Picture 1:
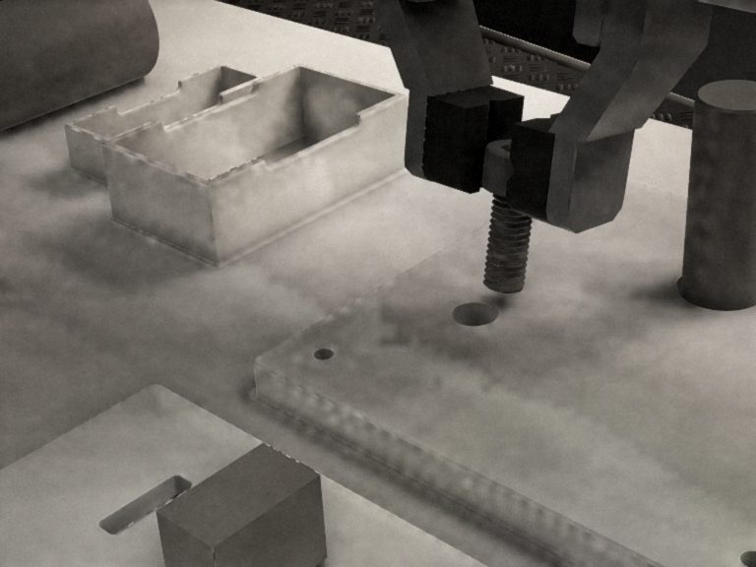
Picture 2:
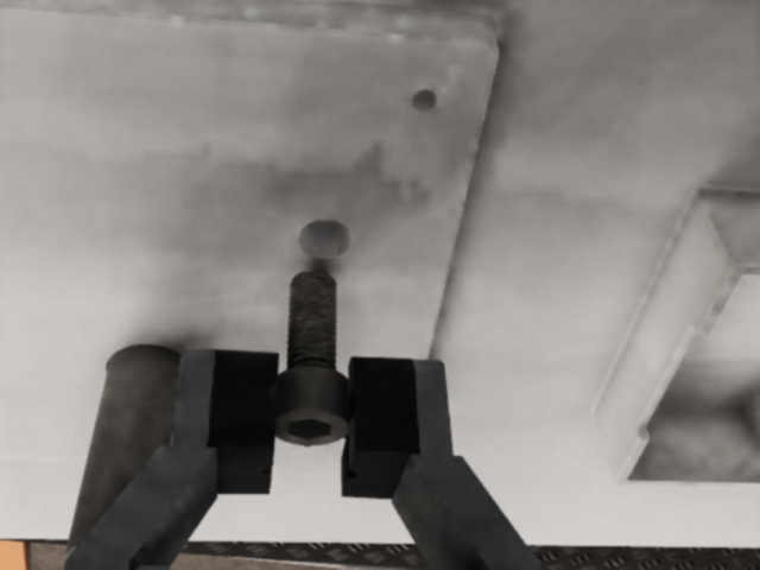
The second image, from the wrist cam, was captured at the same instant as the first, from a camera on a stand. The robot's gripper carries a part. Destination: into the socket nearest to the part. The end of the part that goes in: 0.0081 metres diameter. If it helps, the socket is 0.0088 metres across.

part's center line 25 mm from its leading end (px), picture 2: [310, 410]
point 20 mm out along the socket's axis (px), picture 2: [325, 323]
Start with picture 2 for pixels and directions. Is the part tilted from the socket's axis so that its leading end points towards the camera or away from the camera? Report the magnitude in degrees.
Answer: towards, 10 degrees
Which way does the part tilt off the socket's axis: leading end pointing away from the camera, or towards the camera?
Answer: towards
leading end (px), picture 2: [313, 282]
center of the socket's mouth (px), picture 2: [325, 239]
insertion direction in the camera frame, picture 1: [0.05, 0.87, 0.50]
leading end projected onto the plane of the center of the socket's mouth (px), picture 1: [503, 301]
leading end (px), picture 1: [503, 286]
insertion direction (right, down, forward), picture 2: [-0.05, -0.70, 0.71]
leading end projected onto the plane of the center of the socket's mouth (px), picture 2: [313, 268]
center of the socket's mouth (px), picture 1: [474, 313]
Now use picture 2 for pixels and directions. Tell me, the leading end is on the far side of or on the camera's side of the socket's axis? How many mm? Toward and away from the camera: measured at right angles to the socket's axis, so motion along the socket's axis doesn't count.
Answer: far side, 7 mm
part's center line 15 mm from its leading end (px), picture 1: [511, 214]
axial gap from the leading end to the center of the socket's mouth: 4 mm
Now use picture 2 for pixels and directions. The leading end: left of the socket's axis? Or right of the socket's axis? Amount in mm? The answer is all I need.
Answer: left, 2 mm
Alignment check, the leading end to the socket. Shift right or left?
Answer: right
